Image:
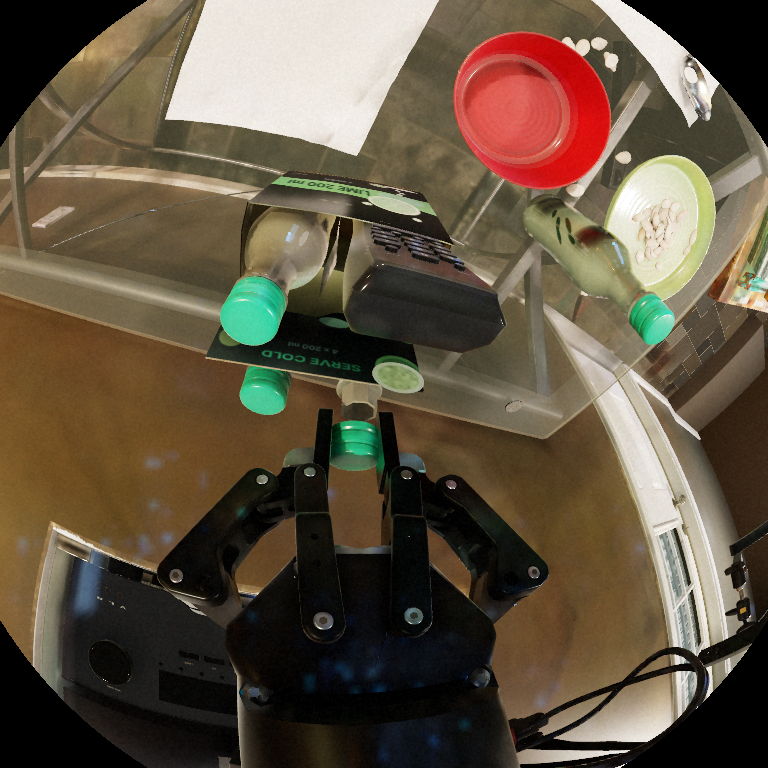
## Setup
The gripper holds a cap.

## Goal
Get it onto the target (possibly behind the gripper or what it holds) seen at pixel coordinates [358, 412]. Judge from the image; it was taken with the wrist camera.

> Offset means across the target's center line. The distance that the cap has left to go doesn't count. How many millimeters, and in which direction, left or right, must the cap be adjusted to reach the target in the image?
2.4 mm, right

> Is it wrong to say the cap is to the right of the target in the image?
Yes

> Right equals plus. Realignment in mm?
2.4 mm

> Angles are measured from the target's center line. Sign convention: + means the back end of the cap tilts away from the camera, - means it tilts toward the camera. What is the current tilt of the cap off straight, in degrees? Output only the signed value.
+5

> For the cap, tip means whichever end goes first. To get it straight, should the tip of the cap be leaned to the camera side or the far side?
Lean it 5° to the far side.
